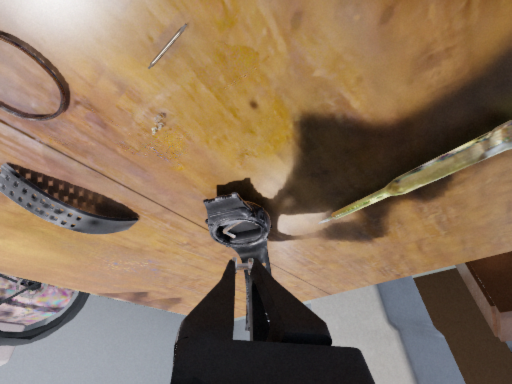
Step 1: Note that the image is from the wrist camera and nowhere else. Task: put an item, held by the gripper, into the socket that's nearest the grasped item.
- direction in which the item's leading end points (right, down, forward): [-0.03, -0.58, 0.81]
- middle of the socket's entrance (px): [239, 233]
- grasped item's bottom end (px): [242, 263]
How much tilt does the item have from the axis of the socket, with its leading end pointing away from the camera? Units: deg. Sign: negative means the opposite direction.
15
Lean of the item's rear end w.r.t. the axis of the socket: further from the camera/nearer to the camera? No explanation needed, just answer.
nearer
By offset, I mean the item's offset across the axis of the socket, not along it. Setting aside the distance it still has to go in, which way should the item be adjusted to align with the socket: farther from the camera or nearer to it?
Farther
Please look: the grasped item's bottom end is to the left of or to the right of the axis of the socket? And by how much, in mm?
right, 2.3 mm
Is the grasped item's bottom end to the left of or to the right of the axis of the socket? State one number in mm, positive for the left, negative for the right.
-2.3
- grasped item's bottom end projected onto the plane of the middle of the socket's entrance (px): [242, 230]
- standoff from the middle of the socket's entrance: 26.0 mm
